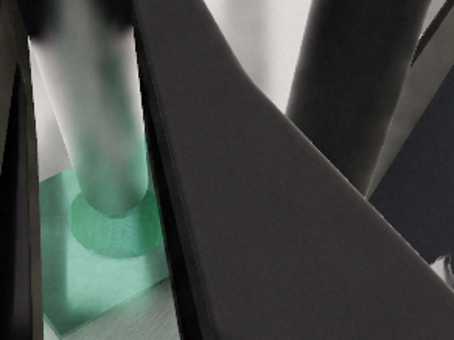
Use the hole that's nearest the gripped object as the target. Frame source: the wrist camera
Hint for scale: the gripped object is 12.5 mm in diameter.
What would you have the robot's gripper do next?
Swing the gripped object's top 4 degrees right and 27 degrees farther from the camera, pivoting on its lower end. Move the gripped object 6 mm closer to the camera. Then push it straight in.
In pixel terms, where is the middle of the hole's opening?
(118, 218)
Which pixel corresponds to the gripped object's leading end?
(114, 181)
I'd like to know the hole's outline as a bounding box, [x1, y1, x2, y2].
[68, 180, 168, 259]
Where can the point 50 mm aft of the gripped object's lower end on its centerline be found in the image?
(95, 95)
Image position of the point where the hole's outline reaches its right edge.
(168, 223)
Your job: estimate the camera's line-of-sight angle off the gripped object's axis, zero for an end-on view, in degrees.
14 degrees
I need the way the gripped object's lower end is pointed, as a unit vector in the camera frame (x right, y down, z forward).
[0.04, 0.35, 0.94]
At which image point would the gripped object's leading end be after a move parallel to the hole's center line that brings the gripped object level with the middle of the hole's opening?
(112, 194)
